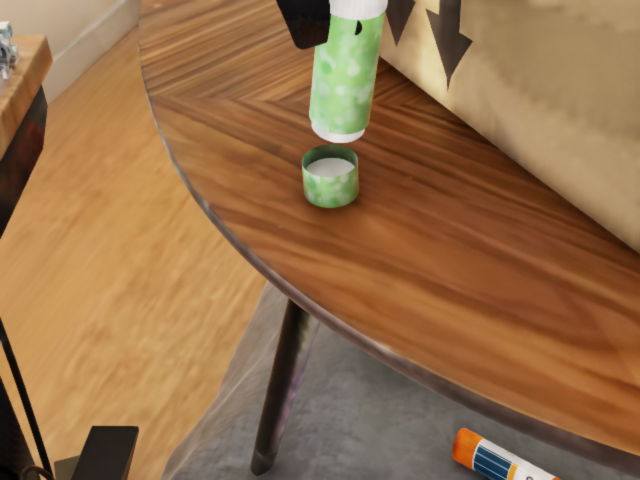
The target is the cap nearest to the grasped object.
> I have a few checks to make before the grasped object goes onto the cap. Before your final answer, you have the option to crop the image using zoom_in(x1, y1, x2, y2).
zoom_in(140, 0, 480, 340)
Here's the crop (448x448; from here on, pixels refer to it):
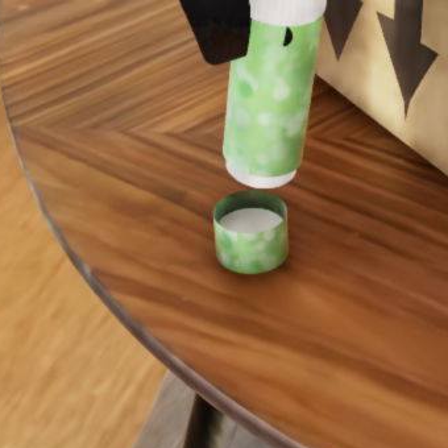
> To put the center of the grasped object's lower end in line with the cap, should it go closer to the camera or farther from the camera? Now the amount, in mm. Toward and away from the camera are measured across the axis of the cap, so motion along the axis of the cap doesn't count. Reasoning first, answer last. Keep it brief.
Leading end at (260, 170), cap at (251, 226)
Gap along the axis ≈ 22.2 mm
Pushed straight on, it lands at (264, 245)
Its miss has a component of 19.8 px closer to the camera
Scale that way ≈ 2.49 px/mm
Offset = 19.8 / 2.49 = 8.0 mm
Answer: farther, 8.0 mm
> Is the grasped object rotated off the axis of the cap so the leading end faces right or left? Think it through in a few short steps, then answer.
Leading end at (260, 170)
30 mm back along its center line: (273, 56)
If it were straight, that would be at (254, 54)
The difference has a component of 18.0 px right
At about 4.67 px/mm, that's 18.0 / 4.67 = 3.9 mm
Its back end leans asin(3.9 / 30) = 7° that way, so its leading end points left
Answer: left
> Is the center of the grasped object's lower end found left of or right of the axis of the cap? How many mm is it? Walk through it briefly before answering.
Leading end at (260, 170), cap at (251, 226)
Gap along the axis ≈ 22.2 mm
Pushed straight on, it lands at (264, 245)
Its miss has a component of 12.0 px right
Scale that way ≈ 4.07 px/mm
Offset = 12.0 / 4.07 = 2.9 mm
Answer: right, 2.9 mm
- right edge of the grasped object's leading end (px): (295, 172)
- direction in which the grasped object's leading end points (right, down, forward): [-0.08, 0.73, 0.68]
